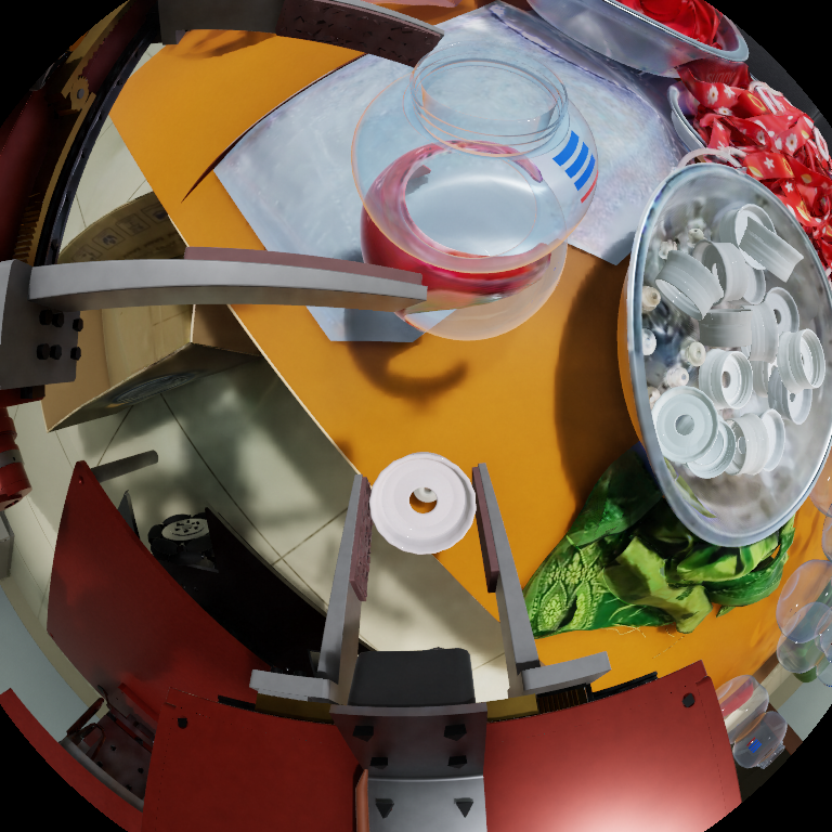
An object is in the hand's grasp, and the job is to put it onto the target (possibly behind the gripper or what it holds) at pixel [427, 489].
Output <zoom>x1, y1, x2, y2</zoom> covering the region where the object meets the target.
<zoom>370, 440, 500, 570</zoom>
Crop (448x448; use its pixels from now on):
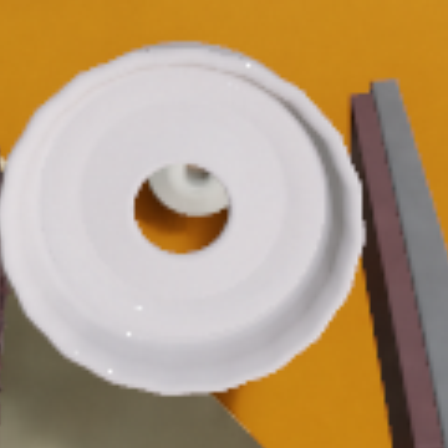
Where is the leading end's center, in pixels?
(184, 181)
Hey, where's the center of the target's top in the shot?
(196, 170)
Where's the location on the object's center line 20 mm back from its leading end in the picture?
(179, 223)
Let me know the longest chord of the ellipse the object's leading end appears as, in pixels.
284 px
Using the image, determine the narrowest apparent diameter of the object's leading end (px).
270 px
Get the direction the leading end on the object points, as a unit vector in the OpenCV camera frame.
[0.05, -0.05, 1.00]
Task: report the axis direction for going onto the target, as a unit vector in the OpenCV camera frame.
[0.05, -0.11, 0.99]
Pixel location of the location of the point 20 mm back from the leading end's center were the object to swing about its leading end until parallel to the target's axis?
(179, 231)
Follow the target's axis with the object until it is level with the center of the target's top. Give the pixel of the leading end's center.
(188, 130)
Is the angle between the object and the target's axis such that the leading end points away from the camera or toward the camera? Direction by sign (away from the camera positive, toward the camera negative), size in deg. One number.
+3
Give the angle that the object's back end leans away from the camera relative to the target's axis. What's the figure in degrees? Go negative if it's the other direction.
-3
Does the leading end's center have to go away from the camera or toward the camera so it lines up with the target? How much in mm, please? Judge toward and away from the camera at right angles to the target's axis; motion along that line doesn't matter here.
away, 7.1 mm
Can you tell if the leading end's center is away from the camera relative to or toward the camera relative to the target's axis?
toward
